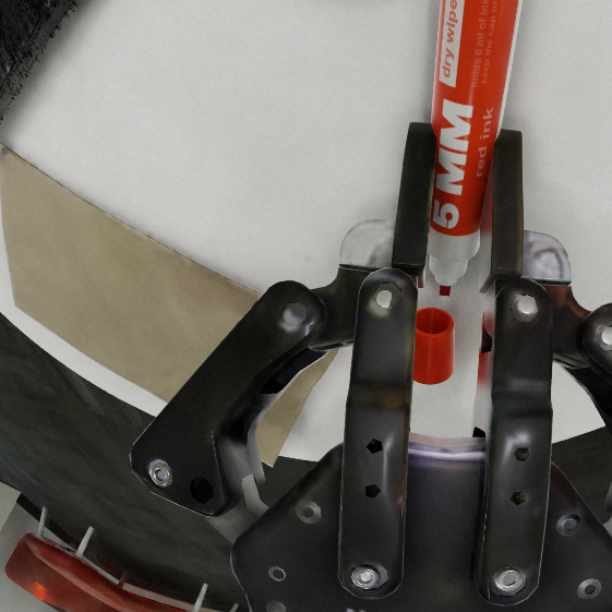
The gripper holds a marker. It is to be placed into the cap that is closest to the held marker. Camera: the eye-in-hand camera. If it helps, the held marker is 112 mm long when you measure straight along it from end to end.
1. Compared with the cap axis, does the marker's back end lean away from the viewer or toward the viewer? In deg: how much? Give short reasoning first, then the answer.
If it were straight, the marker would be seen about 50° from end-on
It's seen about 42° from end-on
Its back end leans 50 - 42 = 8° toward the viewer, so its leading end points away from the viewer
Answer: Toward, 8°
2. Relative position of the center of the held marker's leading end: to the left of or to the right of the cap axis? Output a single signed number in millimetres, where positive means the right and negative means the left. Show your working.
Leading end at (444, 292), cap at (431, 321)
Gap along the axis ≈ 13.4 mm
Pushed straight in, it lands at (442, 322)
Its miss has a component of 10.2 px to the right
Scale that way ≈ 3.03 px/mm
Offset = 10.2 / 3.03 = 3.4 mm
Answer: +3.4
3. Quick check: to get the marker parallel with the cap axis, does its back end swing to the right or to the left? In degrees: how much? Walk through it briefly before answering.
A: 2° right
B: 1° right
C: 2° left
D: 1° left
Leading end at (444, 292)
50 mm back along its center line: (461, 160)
If it were straight, that would be at (456, 147)
The difference has a component of 5.4 px to the right
At about 3.84 px/mm, that's 5.4 / 3.84 = 1.4 mm
Its back end leans asin(1.4 / 50) = 2° that way, so its leading end points to the left
Answer: C
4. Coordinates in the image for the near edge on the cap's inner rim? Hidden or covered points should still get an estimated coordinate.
(430, 333)
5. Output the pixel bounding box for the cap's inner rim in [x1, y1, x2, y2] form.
[413, 309, 450, 334]
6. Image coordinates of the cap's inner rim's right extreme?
(450, 322)
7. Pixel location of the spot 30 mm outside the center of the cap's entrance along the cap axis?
(436, 249)
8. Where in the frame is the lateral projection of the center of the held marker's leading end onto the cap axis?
(433, 291)
